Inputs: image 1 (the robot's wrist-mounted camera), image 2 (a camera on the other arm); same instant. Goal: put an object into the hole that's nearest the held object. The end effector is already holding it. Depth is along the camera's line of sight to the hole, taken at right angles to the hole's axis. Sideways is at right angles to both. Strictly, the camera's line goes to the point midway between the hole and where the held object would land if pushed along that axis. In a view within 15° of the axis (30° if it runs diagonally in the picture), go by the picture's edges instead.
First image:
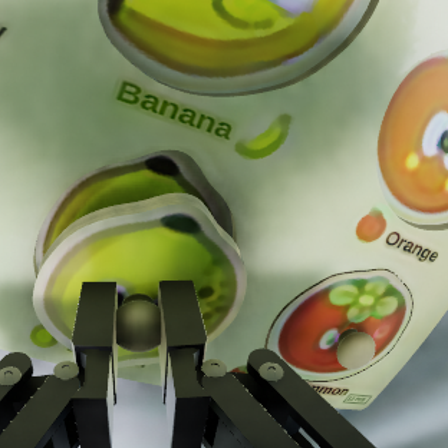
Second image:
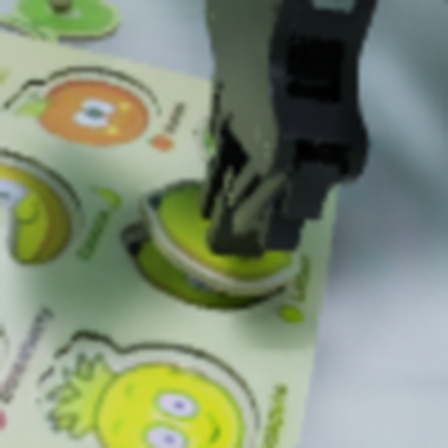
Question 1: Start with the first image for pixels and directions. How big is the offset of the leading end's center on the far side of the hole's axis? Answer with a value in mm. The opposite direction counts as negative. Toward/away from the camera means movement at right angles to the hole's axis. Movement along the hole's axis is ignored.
3.2
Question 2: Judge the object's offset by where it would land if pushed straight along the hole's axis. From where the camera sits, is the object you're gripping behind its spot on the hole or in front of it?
Behind
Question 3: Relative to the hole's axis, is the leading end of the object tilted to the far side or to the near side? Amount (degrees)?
near side, 9 degrees
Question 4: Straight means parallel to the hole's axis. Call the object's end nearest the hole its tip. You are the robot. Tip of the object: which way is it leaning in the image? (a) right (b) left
a
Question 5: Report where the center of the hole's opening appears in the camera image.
[136, 260]
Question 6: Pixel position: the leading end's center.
[139, 291]
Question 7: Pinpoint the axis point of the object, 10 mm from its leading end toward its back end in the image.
[140, 324]
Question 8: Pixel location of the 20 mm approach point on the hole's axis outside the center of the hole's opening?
[143, 313]
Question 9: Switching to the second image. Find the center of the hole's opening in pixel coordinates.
[205, 255]
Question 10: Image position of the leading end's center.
[219, 238]
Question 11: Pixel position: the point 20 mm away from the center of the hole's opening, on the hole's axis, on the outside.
[217, 210]
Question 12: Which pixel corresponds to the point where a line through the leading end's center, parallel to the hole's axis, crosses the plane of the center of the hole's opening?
[214, 256]
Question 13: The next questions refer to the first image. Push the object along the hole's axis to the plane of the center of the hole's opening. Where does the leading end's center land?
[136, 271]
